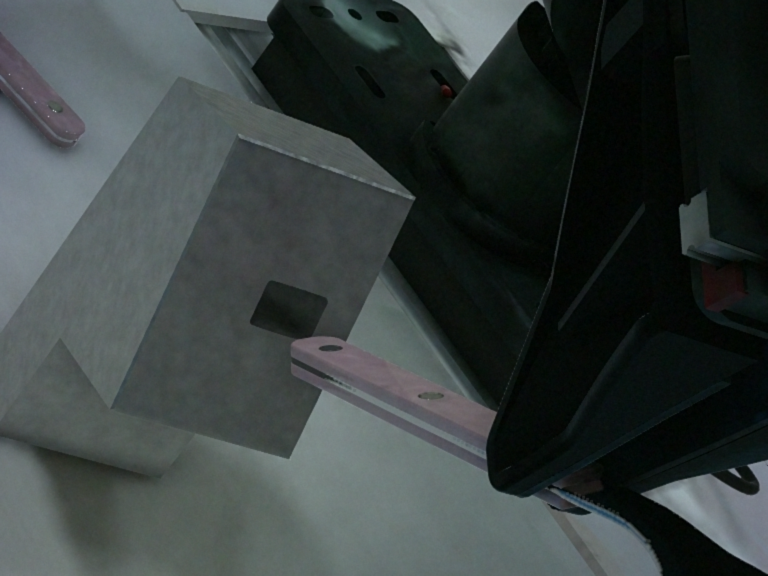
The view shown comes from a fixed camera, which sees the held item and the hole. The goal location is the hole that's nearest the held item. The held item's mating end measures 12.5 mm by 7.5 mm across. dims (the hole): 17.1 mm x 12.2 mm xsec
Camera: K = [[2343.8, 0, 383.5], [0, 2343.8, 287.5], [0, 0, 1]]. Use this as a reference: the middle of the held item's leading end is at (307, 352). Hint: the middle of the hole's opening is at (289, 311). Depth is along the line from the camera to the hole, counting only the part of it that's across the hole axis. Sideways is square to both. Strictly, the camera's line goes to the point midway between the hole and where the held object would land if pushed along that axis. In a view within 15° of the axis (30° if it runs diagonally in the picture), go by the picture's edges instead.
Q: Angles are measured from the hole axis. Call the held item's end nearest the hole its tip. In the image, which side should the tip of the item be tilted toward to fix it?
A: Right

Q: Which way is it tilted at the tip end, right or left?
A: left
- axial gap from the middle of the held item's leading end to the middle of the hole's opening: 15.9 mm

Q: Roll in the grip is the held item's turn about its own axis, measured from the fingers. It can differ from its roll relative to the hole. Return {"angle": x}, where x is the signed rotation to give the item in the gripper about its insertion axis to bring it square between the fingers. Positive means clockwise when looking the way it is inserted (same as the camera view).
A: {"angle": 22}

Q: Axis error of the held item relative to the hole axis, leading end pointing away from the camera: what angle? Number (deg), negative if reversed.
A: 5

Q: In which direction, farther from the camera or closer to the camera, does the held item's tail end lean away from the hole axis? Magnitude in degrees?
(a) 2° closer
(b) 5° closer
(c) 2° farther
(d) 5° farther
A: b

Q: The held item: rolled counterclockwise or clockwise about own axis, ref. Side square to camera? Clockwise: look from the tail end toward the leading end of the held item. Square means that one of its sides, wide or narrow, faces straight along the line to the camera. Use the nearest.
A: counterclockwise

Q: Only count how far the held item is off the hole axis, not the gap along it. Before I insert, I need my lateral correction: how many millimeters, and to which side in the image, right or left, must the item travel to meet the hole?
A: 3.3 mm, right

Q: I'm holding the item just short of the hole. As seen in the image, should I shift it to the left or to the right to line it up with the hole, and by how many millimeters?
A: To the right, 3.3 mm
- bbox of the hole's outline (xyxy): [247, 278, 329, 343]
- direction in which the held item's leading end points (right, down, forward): [-0.48, -0.20, 0.85]
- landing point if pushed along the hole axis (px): (282, 324)

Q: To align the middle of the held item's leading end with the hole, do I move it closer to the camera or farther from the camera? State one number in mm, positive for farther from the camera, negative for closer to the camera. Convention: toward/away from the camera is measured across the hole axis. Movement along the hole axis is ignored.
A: -1.4
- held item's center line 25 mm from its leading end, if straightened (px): (348, 399)
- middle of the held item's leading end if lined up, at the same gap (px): (314, 339)

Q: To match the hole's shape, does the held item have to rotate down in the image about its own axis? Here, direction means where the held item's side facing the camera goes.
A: no

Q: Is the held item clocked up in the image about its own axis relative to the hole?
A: no
